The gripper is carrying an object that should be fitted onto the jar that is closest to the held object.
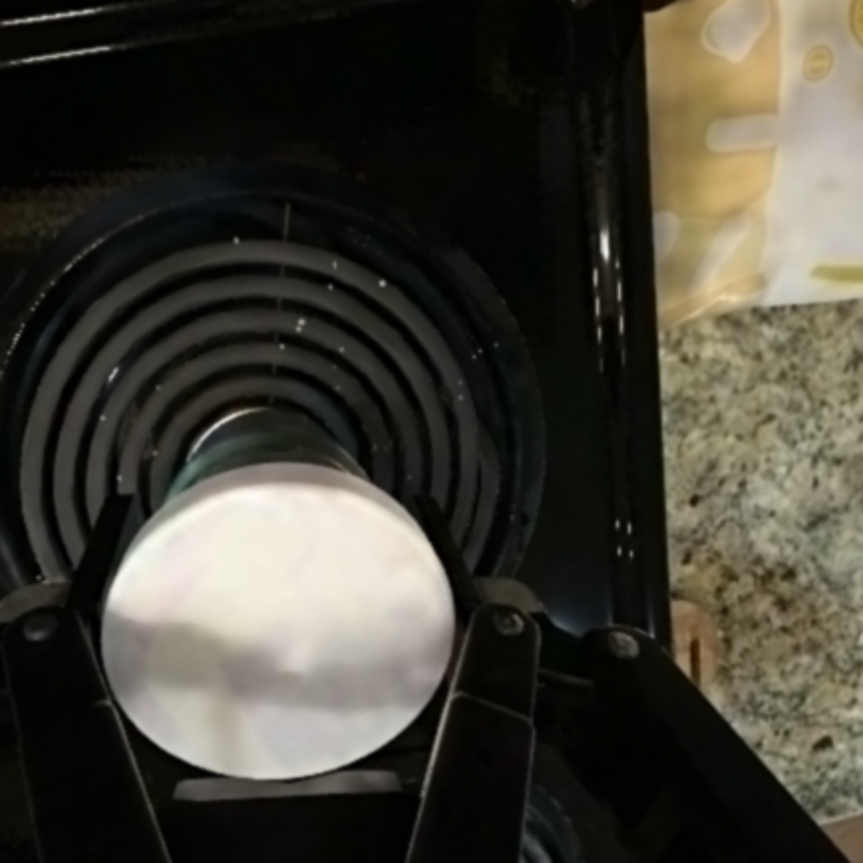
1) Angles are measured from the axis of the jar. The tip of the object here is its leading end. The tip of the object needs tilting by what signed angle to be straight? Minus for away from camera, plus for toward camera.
-7.8°
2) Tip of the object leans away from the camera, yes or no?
No
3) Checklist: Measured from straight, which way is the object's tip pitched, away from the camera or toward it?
The tip is pitched 7.8° toward the camera.
